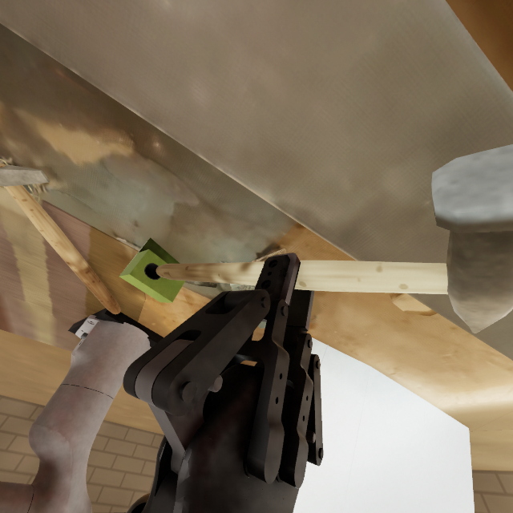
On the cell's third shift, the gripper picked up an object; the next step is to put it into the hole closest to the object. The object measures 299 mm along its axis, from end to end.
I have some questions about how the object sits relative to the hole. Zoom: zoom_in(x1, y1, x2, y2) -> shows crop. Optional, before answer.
zoom_in(130, 220, 230, 320)
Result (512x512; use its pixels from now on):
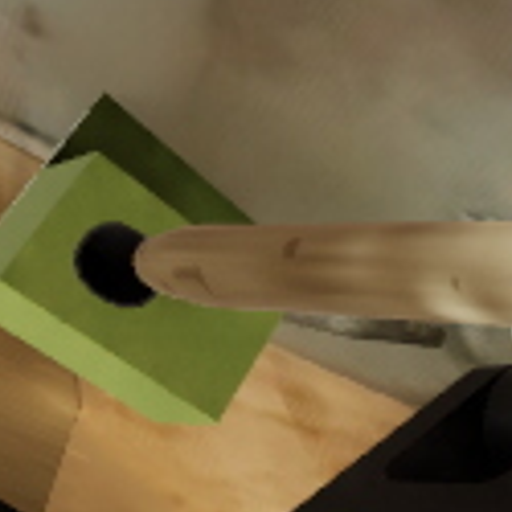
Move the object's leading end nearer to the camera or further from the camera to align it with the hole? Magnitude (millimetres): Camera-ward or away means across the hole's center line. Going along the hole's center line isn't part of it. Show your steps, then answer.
Leading end at x=164, y=264, hole at x=121, y=265
Gap along the axis ≈ 37.2 mm
Pushed straight in, it lands at x=97, y=276
Its miss has a component of 25.1 px nearer to the camera
Scale that way ≈ 3.75 px/mm
Offset = 25.1 / 3.75 = 6.7 mm
Final answer: Further, 6.7 mm
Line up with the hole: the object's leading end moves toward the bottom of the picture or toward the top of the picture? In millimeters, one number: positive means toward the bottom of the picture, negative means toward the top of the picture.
-1.8
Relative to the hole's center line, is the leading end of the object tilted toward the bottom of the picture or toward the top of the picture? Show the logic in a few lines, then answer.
Leading end at x=164, y=264
50 mm back along its center line: x=276, y=267
If it were straight, that would be at x=273, y=245
The difference has a component of 21.4 px toward the bottom of the picture
At about 4.57 px/mm, that's 21.4 / 4.57 = 4.7 mm
Its tail end leans asin(4.7 / 50) = 5° that way, so its leading end points toward the top of the picture
Final answer: Up
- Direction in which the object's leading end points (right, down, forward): [-0.77, 0.03, 0.64]
